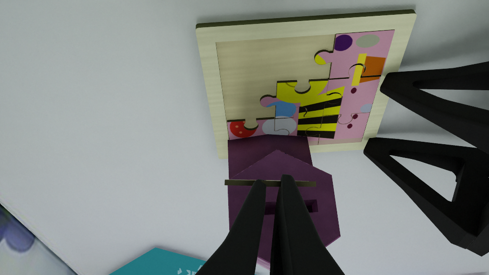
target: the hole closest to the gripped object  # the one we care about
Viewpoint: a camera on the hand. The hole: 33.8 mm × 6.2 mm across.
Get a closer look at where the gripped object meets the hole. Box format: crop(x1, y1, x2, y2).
crop(140, 70, 330, 260)
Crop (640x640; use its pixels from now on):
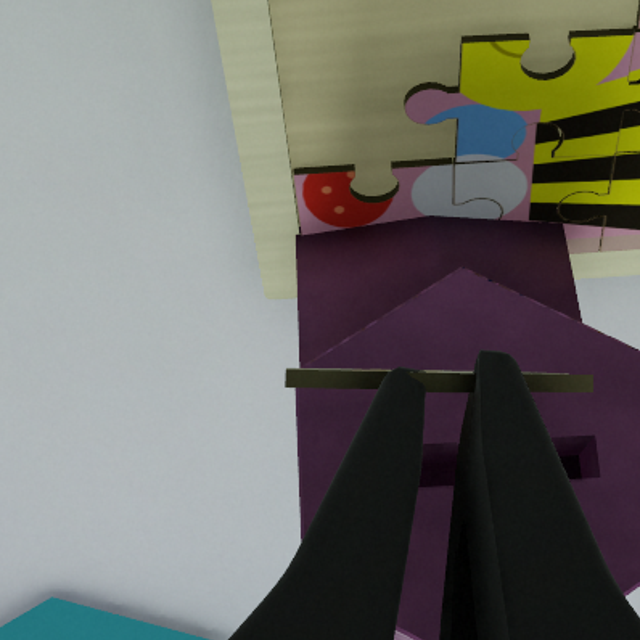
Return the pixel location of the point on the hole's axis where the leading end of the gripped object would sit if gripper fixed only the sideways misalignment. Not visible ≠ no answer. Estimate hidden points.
(502, 416)
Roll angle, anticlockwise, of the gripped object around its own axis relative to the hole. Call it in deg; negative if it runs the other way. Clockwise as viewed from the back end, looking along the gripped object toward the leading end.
-4
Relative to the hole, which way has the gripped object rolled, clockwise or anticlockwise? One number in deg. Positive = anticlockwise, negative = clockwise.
-4
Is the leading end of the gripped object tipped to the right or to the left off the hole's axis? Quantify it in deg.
left, 2 degrees
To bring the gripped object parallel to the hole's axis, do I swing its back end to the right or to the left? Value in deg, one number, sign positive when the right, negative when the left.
-2
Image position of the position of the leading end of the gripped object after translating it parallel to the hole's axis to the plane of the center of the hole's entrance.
(395, 427)
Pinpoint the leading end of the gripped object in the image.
(404, 376)
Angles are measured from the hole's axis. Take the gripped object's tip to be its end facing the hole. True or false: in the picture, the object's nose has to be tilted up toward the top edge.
False
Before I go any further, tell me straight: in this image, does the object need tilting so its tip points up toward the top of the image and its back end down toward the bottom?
No
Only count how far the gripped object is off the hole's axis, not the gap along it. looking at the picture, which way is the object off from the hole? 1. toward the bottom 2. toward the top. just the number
2
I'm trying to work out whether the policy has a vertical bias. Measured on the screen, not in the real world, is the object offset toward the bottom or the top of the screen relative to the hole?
Top
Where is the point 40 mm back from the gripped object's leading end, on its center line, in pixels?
(436, 381)
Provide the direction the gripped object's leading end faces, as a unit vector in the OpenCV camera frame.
[-0.04, 0.10, 0.99]
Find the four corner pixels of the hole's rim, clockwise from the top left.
(361, 447), (595, 435), (600, 477), (363, 490)
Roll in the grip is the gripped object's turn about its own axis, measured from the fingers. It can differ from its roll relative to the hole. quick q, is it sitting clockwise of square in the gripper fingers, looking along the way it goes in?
no
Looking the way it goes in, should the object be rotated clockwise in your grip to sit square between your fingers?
Yes
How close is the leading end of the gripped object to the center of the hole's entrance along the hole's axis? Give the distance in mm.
Hard to tell when looking along the axis: roughly 21 to 41 mm. A look from the side would settle it.
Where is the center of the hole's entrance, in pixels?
(480, 462)
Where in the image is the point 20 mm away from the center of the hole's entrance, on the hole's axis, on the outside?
(496, 430)
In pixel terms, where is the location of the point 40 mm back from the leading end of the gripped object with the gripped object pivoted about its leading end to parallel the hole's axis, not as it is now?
(423, 266)
